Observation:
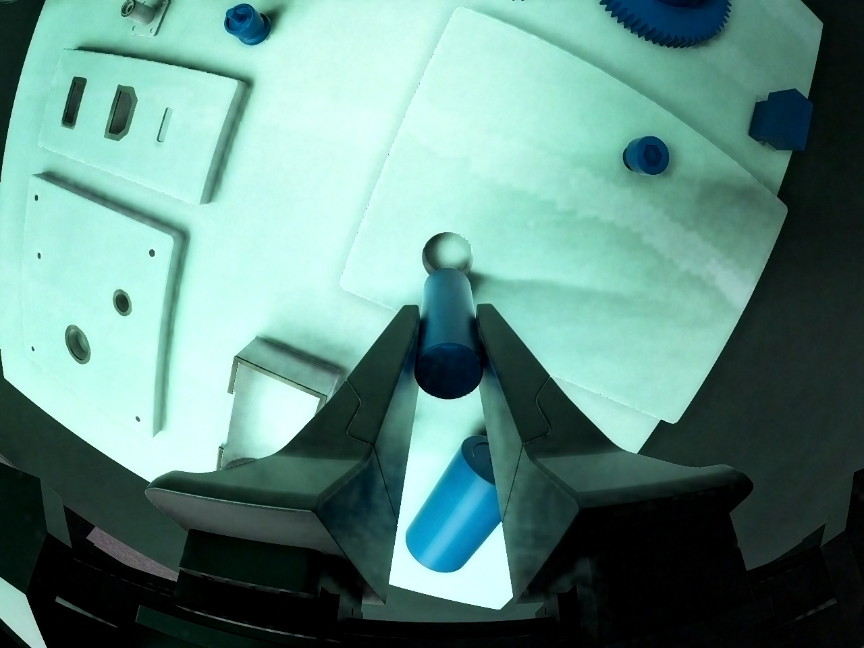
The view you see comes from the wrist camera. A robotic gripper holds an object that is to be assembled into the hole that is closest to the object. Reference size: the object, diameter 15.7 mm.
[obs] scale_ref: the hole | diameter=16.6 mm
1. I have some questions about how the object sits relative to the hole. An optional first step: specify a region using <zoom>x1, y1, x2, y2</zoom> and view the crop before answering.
<zoom>330, 140, 550, 360</zoom>
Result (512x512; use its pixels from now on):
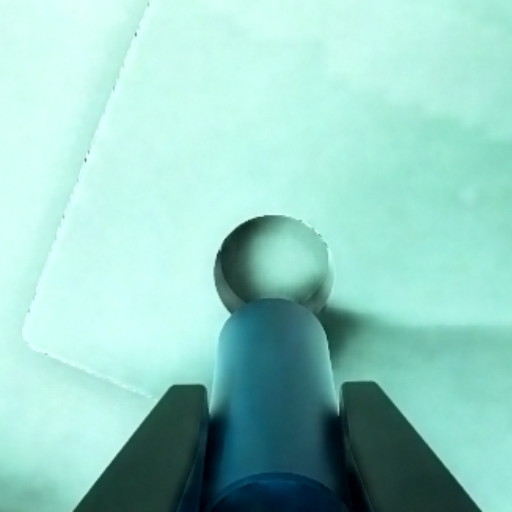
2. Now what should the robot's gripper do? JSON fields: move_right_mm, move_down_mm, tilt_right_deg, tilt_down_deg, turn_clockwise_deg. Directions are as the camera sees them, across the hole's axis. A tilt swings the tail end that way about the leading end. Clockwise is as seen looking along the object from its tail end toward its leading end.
{"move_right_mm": 0.1, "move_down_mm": -10.5, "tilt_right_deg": -1, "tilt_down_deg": -8, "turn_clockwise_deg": 0}
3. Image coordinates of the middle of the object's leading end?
(272, 348)
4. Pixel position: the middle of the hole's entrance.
(274, 273)
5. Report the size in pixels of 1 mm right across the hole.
7.1
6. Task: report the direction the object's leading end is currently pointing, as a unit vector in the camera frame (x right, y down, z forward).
[0.03, -0.46, 0.89]
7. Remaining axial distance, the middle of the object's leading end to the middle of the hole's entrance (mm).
Can't tell exactly from nearly end-on: about 0 to 7 mm. A look from the side would settle it.
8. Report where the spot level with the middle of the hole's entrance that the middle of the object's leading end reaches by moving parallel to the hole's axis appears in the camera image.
(272, 345)
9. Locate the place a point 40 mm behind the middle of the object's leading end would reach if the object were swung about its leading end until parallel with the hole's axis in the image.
(271, 447)
